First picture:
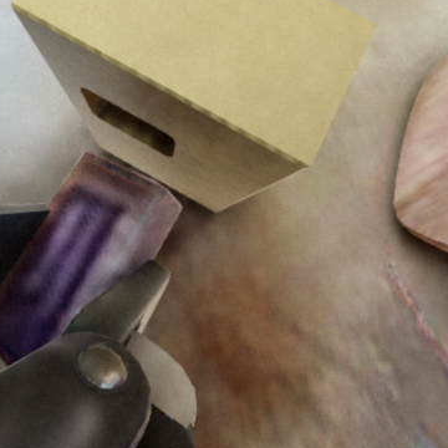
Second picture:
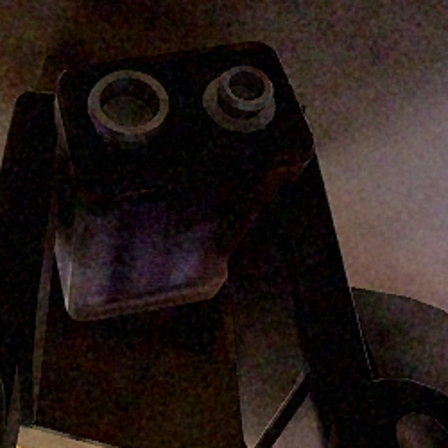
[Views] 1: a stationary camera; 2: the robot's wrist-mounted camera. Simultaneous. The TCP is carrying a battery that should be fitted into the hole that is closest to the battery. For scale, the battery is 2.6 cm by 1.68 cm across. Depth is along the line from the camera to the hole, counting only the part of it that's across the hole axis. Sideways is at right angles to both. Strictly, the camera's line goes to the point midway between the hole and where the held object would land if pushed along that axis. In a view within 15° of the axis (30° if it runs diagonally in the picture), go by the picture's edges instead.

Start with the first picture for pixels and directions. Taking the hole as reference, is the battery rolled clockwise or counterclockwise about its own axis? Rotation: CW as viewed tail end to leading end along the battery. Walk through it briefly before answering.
Across its leading end, its midline runs from [99, 161] to [176, 198]
Matched to the hole, that would run from [91, 153] to [179, 203]
So it's rolled about 25° counterclockwise
Answer: Counterclockwise
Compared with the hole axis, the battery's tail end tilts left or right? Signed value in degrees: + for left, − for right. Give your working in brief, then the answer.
Leading end at [135, 178]
30 mm back along its center line: [66, 287]
If it were straight, that would be at [67, 287]
The difference has a component of 0.9 px left
At about 4.35 px/mm, that's 0.9 / 4.35 = 0.2 mm
Its tail end leans asin(0.2 / 30) = 0° that way
Answer: 0
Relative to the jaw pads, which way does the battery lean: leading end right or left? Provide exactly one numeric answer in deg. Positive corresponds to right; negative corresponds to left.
0
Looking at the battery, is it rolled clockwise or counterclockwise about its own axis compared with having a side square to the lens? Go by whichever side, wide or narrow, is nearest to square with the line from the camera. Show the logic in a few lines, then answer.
Across its leading end, its midline runs from [99, 161] to [176, 198]
Square to the camera, that would run from [90, 151] to [177, 204]
So it's rolled about 35° counterclockwise
Answer: Counterclockwise
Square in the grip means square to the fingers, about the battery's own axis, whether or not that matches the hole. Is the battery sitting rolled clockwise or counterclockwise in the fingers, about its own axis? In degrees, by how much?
Counterclockwise, 16 degrees
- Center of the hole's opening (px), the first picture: [129, 125]
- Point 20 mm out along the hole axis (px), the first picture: [87, 189]
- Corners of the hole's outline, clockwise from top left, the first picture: [76, 83], [176, 138], [172, 159], [93, 115]
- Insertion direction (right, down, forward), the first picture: [0.49, -0.84, 0.22]
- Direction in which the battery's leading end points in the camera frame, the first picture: [0.49, -0.84, 0.24]
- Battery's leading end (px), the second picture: [134, 265]
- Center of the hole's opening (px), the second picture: [173, 299]
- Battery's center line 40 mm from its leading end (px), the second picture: [175, 135]
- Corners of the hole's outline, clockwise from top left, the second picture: [111, 240], [251, 272], [240, 364], [91, 328]
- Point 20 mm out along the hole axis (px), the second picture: [194, 257]
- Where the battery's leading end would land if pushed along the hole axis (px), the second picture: [127, 289]
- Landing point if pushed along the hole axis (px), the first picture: [158, 141]
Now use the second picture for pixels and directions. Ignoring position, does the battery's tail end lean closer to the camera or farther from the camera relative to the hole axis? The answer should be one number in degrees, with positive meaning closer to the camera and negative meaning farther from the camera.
1
